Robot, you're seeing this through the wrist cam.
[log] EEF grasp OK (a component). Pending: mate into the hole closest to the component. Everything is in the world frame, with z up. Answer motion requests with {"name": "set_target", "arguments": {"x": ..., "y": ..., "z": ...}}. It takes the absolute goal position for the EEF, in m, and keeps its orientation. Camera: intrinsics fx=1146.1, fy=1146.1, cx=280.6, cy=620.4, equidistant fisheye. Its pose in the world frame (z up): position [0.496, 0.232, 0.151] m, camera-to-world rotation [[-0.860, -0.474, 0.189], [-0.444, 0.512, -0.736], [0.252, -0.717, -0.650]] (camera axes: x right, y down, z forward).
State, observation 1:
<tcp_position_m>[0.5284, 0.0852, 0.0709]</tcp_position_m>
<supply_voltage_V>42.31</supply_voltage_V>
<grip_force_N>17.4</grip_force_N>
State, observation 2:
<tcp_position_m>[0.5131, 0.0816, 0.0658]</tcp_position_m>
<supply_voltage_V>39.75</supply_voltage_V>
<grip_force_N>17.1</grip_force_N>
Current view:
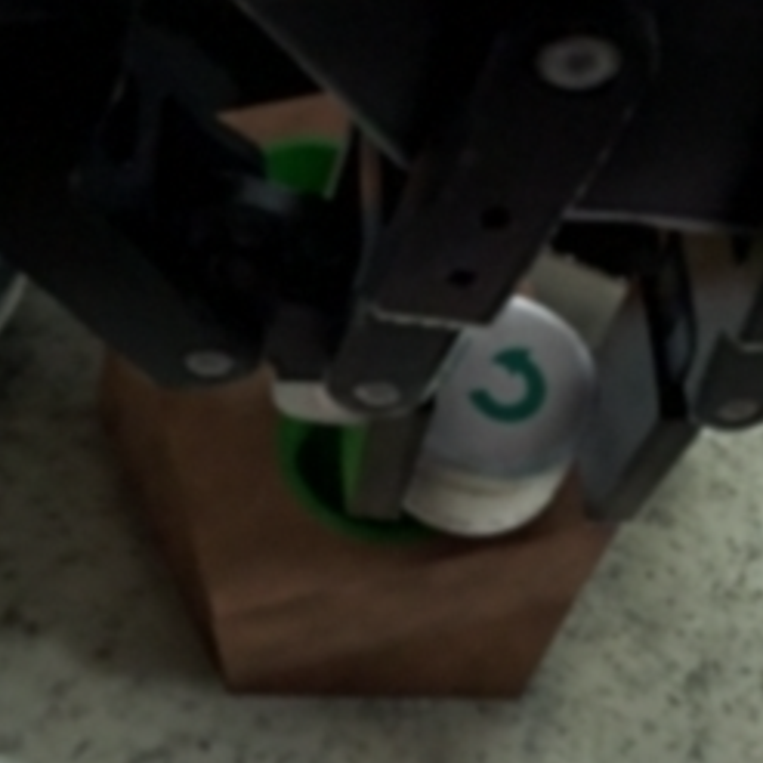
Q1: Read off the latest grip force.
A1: 17.1 N
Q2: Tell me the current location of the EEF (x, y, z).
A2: [0.5131, 0.0816, 0.0658]
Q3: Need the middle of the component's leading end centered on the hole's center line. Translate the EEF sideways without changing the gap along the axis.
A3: {"name": "set_target", "arguments": {"x": 0.5252, "y": 0.0836, "z": 0.0645}}
